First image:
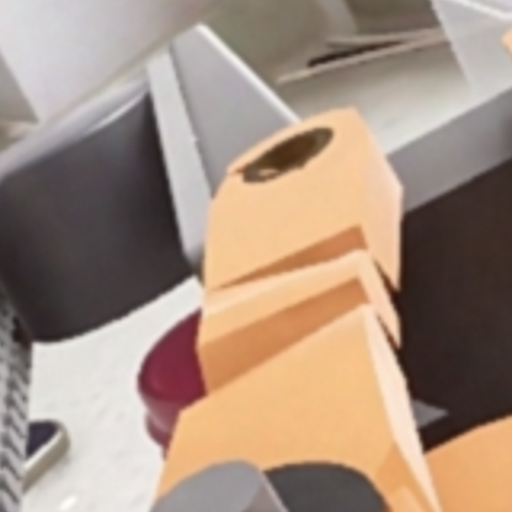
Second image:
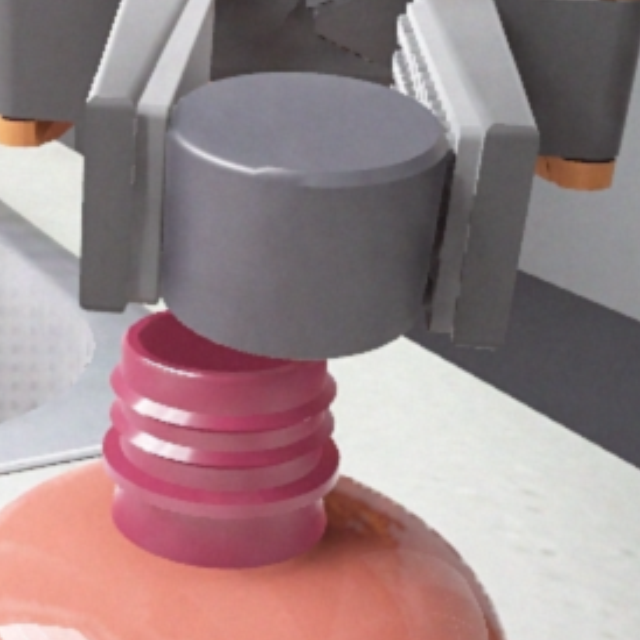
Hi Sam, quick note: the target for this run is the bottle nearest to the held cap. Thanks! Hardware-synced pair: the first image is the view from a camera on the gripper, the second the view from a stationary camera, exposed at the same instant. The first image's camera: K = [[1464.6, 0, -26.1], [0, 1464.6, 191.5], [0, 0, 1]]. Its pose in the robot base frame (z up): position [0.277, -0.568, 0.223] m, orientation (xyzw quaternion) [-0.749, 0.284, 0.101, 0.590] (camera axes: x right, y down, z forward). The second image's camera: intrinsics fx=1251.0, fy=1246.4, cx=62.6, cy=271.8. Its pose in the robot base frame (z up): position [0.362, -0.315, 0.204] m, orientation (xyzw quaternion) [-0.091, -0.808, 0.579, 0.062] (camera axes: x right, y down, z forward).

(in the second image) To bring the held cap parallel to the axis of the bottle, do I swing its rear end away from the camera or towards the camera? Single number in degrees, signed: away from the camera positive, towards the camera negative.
10
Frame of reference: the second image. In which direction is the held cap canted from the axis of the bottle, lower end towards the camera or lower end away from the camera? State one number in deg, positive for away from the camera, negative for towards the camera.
10
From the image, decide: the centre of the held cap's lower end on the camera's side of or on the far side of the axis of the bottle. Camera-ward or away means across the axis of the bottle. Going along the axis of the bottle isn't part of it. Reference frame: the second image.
Camera's side
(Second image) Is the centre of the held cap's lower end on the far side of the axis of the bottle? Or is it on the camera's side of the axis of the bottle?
Camera's side
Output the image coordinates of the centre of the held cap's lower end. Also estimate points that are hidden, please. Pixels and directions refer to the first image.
(134, 282)
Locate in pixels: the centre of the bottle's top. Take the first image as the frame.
(226, 340)
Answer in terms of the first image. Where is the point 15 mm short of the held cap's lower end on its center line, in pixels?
(66, 163)
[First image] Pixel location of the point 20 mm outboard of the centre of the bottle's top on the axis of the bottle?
(140, 182)
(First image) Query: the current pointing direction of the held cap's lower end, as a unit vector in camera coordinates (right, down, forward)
[0.50, 0.86, 0.10]
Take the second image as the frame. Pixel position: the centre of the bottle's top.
(224, 338)
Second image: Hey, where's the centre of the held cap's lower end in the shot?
(288, 290)
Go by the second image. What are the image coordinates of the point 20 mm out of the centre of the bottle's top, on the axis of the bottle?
(231, 156)
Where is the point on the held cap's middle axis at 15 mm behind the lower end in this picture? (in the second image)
(301, 152)
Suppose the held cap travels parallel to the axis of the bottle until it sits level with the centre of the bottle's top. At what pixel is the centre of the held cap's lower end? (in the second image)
(284, 363)
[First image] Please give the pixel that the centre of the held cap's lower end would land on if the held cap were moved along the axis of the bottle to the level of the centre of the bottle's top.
(167, 340)
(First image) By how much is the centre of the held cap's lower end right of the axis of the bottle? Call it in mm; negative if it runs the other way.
-5.6
